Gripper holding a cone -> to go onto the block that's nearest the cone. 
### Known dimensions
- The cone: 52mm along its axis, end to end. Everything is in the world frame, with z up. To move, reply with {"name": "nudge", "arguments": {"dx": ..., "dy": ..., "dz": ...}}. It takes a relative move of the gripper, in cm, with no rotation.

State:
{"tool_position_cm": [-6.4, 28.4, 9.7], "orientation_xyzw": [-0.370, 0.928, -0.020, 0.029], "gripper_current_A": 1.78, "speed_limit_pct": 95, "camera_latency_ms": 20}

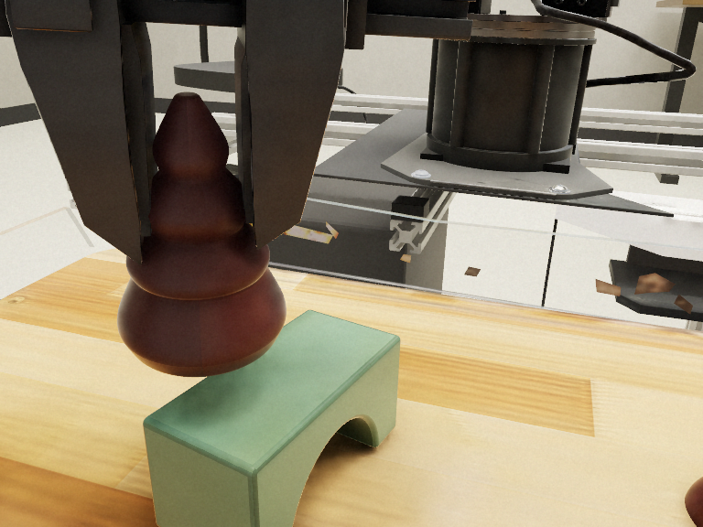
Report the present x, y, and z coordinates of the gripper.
[-6.4, 28.4, 9.7]
